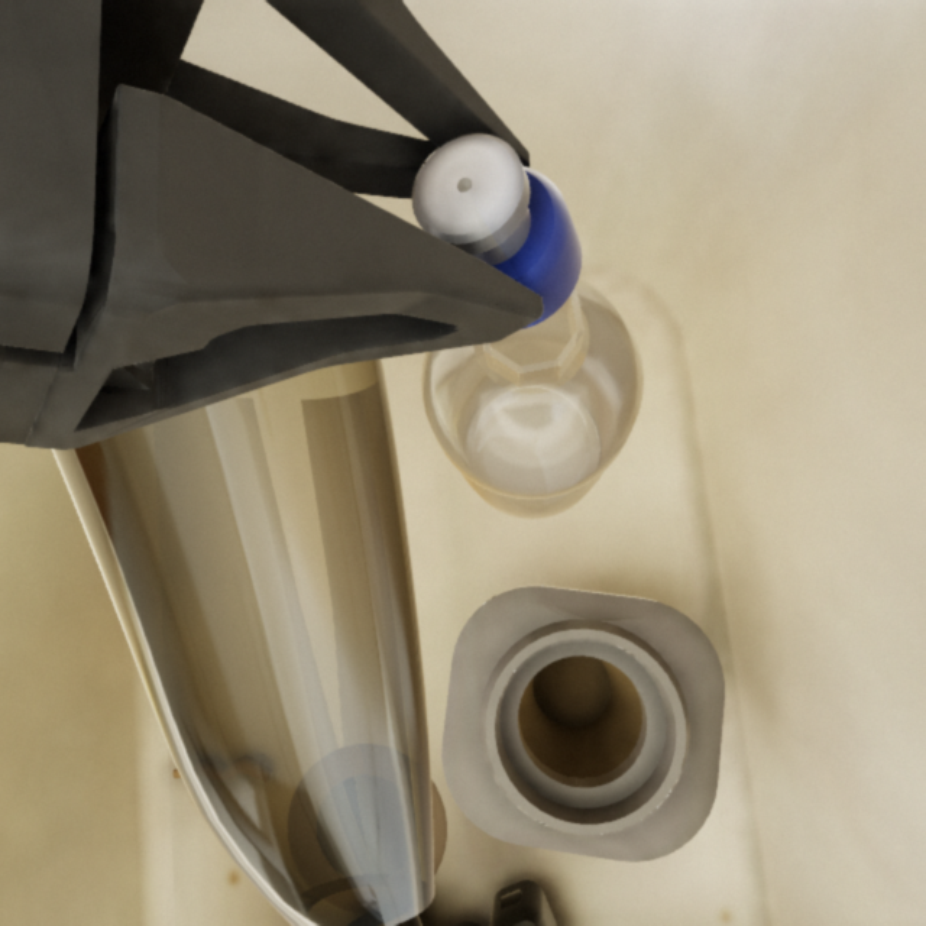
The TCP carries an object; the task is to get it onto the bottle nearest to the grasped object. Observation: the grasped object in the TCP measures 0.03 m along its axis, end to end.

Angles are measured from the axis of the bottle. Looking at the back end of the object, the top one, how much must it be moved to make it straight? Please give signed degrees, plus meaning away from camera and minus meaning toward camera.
-4°
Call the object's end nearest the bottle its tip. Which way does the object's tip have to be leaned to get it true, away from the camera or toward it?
Away
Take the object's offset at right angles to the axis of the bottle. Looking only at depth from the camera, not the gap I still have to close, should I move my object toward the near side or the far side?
Toward the near side.
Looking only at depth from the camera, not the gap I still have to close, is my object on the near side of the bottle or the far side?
It's on the far side.
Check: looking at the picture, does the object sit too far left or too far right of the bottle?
Too far left
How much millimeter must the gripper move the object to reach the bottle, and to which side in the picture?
2.9 mm to the right
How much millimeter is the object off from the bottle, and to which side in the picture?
2.9 mm to the left
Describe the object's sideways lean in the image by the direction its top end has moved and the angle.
Left, 13°
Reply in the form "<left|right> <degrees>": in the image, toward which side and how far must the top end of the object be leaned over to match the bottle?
right 13
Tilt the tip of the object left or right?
Left
